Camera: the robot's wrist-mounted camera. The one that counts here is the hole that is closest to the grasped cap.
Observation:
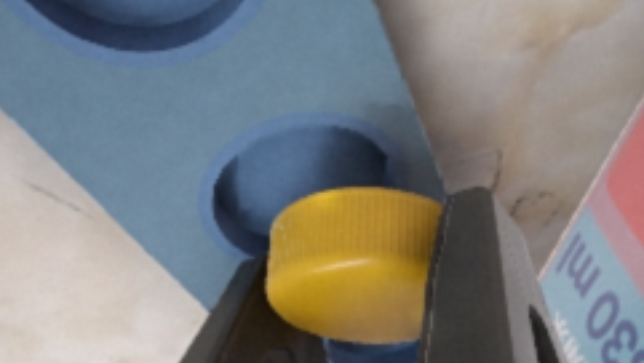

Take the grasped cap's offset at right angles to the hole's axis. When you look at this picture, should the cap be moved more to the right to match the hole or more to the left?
left
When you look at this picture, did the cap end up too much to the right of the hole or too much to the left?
right
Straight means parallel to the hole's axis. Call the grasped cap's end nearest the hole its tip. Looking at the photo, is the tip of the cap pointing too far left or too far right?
It's pointing too far right.
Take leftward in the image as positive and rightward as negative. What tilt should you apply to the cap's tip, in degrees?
17°
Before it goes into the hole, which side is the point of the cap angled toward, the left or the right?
It's angled toward the right.
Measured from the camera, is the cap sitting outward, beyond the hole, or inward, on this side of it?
Inward
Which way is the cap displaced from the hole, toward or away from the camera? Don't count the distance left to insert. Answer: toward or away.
toward
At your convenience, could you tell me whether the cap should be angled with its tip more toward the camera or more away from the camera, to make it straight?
Away
